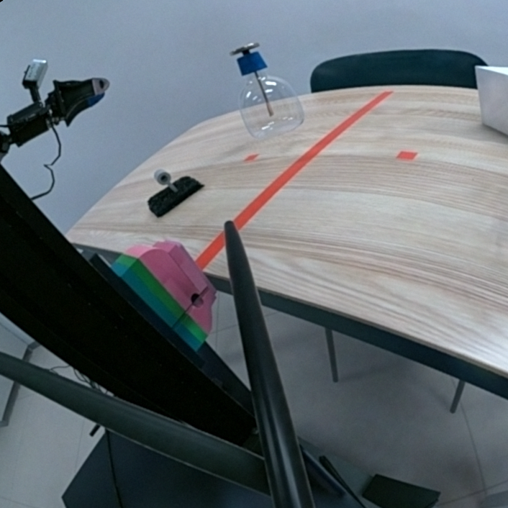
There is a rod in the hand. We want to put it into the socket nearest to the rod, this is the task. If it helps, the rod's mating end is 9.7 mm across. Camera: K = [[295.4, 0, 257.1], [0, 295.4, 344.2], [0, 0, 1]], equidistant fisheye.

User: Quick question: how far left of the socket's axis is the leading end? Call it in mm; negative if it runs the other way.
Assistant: -4

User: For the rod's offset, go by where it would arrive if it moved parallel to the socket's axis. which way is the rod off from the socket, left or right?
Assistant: right

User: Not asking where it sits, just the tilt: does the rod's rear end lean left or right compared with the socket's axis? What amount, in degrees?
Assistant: 15.2° left

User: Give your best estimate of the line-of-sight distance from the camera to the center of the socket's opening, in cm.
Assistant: 43.0 cm

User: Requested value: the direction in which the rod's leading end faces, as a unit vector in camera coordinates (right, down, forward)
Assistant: [-0.17, -0.76, 0.63]

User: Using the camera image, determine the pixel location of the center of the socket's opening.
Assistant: (164, 178)

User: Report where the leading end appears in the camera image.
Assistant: (229, 223)

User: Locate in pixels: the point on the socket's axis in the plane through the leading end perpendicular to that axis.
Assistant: (223, 233)

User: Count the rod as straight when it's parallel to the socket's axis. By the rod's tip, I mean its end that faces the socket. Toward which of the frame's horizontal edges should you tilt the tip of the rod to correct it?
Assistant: Toward the bottom edge

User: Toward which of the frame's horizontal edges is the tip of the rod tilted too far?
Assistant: Toward the top edge

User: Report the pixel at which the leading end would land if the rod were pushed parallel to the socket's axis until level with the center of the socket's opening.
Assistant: (166, 173)

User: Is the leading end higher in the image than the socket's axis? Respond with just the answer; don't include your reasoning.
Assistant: Yes

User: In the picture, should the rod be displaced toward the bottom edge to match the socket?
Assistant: Yes
